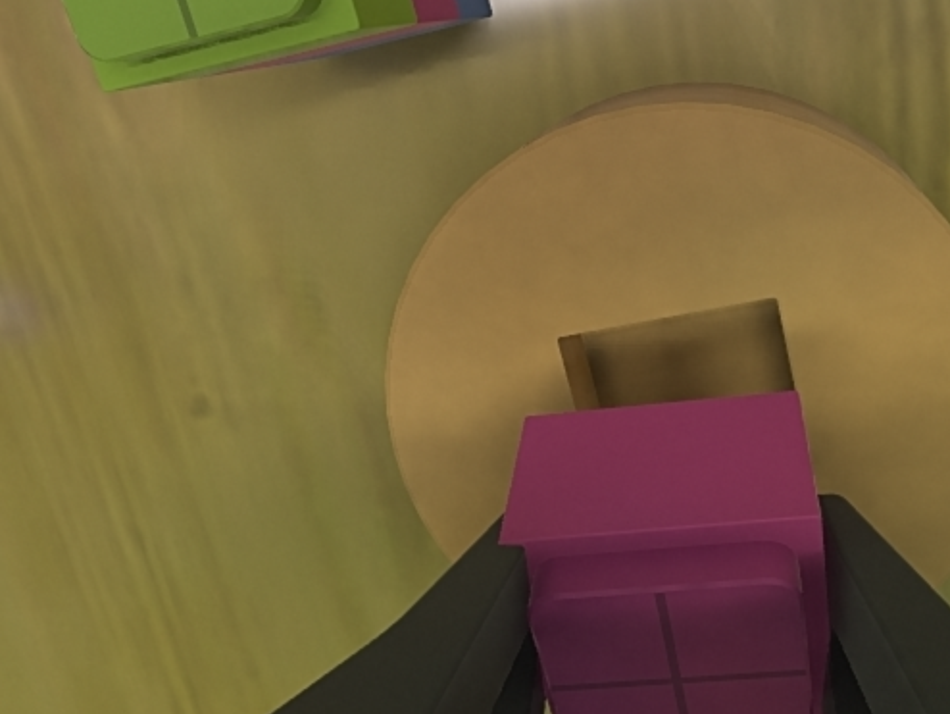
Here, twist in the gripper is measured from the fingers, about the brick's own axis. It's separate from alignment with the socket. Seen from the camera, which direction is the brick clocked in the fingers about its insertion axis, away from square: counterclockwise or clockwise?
counterclockwise

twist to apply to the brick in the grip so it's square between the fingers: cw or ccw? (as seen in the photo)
cw

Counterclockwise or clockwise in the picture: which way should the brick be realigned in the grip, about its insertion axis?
clockwise

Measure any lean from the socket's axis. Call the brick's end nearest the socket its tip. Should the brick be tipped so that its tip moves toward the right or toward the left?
Its tip should move toward the right.

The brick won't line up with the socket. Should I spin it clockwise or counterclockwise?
Spin it 6° counterclockwise.

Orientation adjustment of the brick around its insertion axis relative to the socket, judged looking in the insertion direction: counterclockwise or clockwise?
counterclockwise

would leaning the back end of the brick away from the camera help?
no

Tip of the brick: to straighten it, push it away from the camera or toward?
Away
